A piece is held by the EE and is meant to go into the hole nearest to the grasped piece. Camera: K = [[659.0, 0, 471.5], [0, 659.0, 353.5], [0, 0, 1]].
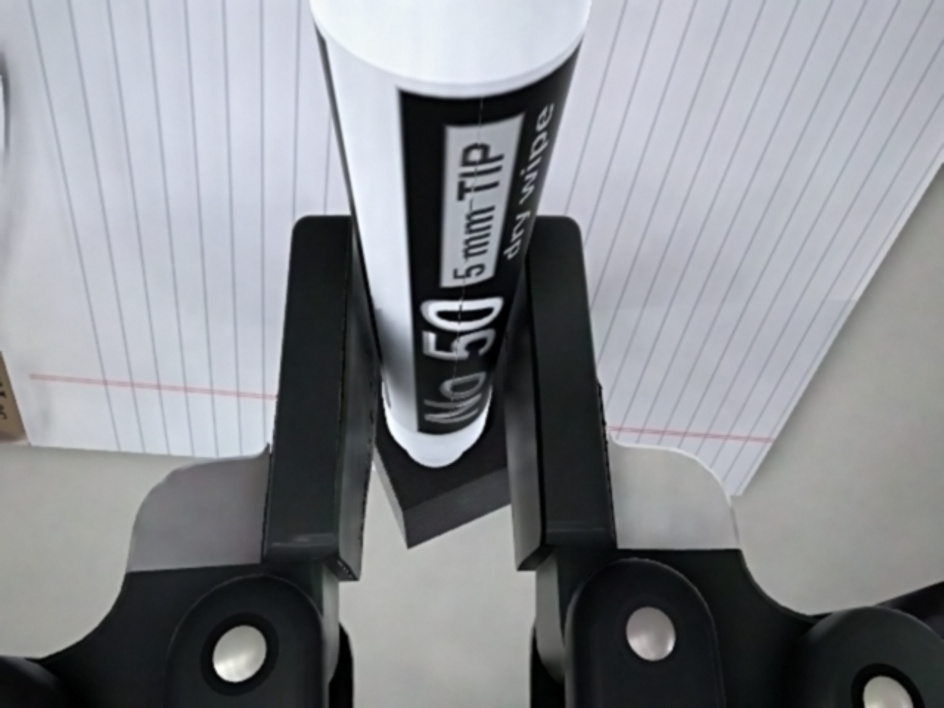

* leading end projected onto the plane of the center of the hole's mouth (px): (435, 450)
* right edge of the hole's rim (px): (498, 406)
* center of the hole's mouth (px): (452, 403)
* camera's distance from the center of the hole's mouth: 13.6 cm
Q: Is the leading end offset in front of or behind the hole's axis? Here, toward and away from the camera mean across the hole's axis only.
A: in front
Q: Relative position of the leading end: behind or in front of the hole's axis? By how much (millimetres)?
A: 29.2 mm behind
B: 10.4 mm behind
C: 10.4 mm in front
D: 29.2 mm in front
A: C
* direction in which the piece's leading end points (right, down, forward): [-0.06, 0.44, 0.90]
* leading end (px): (435, 435)
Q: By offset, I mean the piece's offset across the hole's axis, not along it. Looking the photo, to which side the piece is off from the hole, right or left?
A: Left
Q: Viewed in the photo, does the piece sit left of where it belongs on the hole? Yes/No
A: Yes
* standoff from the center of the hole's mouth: 9.0 mm
